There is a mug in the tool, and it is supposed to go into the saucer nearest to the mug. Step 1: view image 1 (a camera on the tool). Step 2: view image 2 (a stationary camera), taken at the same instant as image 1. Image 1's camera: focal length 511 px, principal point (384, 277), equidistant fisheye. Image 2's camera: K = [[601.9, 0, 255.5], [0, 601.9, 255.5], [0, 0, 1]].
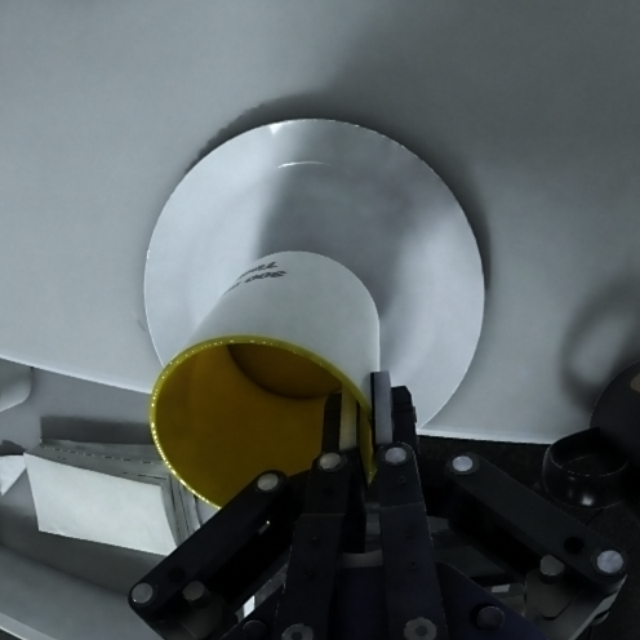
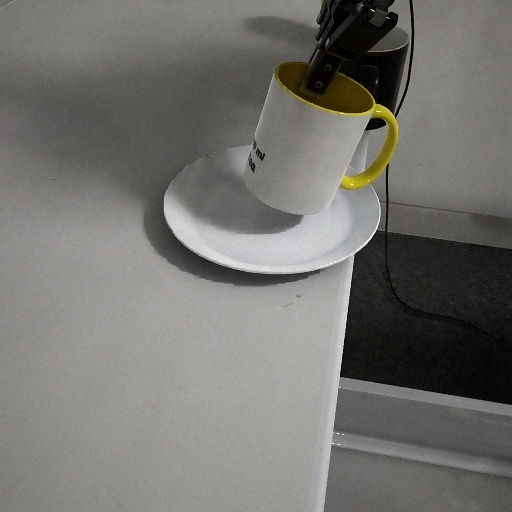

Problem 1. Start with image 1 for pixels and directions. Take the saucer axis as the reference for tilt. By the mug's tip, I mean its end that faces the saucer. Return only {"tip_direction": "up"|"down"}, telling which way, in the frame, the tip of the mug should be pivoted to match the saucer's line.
{"tip_direction": "down"}
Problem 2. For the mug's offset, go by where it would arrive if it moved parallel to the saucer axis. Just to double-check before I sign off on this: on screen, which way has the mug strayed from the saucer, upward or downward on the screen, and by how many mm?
Downward, 12.2 mm
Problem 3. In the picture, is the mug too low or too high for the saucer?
It's too low in the picture.
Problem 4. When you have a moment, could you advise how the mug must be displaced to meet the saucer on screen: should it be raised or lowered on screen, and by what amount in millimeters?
Raised, 12.2 mm
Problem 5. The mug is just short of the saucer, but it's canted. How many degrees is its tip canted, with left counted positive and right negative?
+3°
